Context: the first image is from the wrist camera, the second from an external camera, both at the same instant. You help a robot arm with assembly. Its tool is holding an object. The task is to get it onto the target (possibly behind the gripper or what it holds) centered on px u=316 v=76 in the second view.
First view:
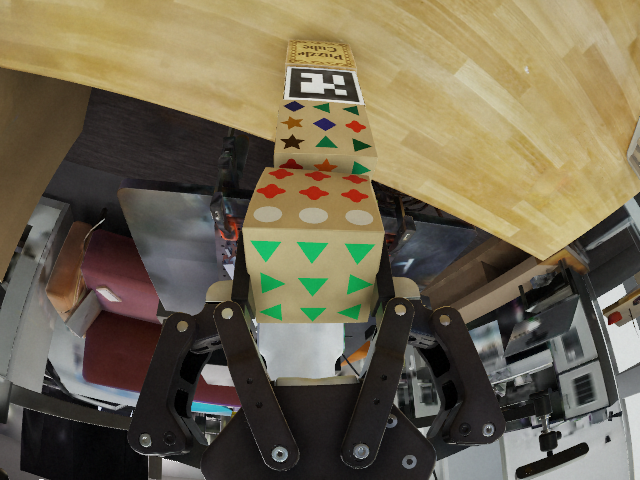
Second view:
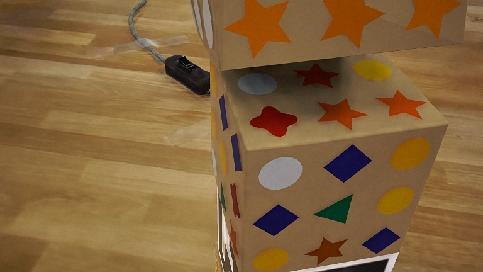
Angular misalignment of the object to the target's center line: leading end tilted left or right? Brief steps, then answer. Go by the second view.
Leading end at [308, 39]
10 mm back along its center line: [307, 1]
If it were straight, that would be at [312, 4]
The difference has a component of 5.9 px left
At about 3.85 px/mm, that's 5.9 / 3.85 = 1.5 mm
Its back end leans asin(1.5 / 10) = 9° that way, so its leading end points right
Answer: Right
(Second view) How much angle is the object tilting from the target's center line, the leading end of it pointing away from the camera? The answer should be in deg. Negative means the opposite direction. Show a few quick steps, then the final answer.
If it were straight, the object would be seen about 63° from end-on
It's seen about 80° from end-on
Its back end leans 80 - 63 = 17° away from the camera, so its leading end points towards the camera
Answer: -17
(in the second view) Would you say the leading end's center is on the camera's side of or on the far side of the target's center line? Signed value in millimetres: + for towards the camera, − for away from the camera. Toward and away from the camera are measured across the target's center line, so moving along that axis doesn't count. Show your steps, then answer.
The second view: leading end at [308, 39], target at [316, 76]
The first view: leading end at [311, 215], target at [321, 191]
Let g be the gap along the axis, d the offset away from the second view's camera, and s the offset to the right in the second view
s ≈ -3.8 mm
In the second view it looks 9.5 mm out along the axis: 0.86 g + 0.52 d + 0.01 s = 9.5
In the first view it looks 13.0 mm out along the axis: 0.73 g - 0.59 d + 0.36 s = 13.0
Solving: g = 14.8 mm, d = -6.1 mm
Answer: 6.1
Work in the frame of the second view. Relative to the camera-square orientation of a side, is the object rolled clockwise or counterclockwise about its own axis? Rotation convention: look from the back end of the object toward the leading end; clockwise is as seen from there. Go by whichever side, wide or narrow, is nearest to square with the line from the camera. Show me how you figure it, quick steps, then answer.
Across its leading end, its midline runs from [204, 50] to [404, 28]
Square to the camera, that would run from [206, 44] to [417, 33]
So it's rolled about 19° counterclockwise
Answer: Counterclockwise
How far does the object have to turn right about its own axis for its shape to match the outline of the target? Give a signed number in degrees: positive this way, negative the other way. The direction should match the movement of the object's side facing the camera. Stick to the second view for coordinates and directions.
1
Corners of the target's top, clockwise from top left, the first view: [273, 152], [379, 158], [359, 222], [274, 220]
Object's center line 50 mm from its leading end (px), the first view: [313, 273]
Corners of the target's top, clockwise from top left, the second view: [207, 39], [363, 26], [453, 121], [246, 148]
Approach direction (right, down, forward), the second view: [-0.03, 0.77, 0.64]
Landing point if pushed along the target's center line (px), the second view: [302, 85]
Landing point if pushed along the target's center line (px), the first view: [311, 195]
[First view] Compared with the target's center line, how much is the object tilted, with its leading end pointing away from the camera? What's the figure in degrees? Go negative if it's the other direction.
19
